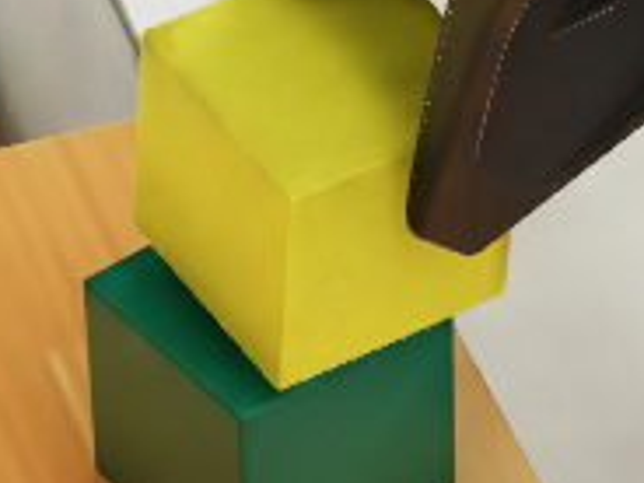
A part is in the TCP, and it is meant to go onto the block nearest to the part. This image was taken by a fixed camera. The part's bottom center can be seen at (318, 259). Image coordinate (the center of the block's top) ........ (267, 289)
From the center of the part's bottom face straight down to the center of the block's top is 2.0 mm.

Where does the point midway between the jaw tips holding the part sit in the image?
(361, 143)
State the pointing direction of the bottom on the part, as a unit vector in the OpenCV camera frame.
[-0.05, 0.72, 0.69]
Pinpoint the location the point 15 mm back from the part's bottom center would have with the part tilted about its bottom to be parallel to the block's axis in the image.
(315, 154)
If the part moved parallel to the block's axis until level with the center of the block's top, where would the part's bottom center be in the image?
(319, 273)
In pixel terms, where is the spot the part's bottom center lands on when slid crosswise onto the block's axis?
(266, 275)
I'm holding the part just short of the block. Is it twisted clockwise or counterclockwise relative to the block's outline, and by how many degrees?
Clockwise, 4 degrees.
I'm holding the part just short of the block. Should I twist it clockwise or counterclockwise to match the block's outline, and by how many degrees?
Counterclockwise, 4 degrees.
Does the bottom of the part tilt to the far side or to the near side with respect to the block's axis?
far side
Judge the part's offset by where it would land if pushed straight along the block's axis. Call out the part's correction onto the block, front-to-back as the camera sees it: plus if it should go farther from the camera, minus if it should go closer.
-2.3 mm
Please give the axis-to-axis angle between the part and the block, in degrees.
5°
